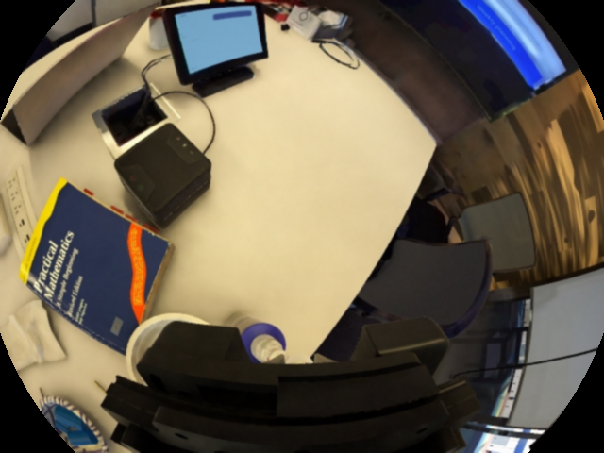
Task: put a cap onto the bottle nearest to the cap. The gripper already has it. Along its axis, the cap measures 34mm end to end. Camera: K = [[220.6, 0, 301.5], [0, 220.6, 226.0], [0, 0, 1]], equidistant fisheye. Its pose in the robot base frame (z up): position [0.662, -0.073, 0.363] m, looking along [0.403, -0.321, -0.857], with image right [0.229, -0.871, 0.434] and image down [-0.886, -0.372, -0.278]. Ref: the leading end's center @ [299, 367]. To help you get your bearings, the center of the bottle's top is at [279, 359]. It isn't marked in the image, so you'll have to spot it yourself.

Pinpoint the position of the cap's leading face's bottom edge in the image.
[299, 380]
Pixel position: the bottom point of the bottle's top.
[279, 369]
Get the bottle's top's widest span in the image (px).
20 px
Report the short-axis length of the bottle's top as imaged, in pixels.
19 px
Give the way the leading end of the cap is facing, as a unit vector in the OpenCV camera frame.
[-0.01, 0.43, 0.90]
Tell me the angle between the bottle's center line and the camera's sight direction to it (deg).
25.8°
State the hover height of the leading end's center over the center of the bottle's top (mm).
17.5 mm
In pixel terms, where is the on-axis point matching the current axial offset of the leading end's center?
[287, 365]
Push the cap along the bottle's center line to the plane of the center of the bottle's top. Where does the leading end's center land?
[290, 361]
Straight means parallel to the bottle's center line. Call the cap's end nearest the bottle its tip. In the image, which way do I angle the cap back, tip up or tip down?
Tip up
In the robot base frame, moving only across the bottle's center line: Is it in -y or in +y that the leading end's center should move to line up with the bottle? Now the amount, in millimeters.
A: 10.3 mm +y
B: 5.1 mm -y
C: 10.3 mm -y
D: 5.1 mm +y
A
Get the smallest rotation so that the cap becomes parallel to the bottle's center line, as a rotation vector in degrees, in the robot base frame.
[26, -1, 0]
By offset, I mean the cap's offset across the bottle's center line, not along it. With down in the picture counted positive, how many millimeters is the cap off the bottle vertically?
2.7 mm
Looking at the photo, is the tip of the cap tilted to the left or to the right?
To the right.
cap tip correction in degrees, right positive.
-24.7
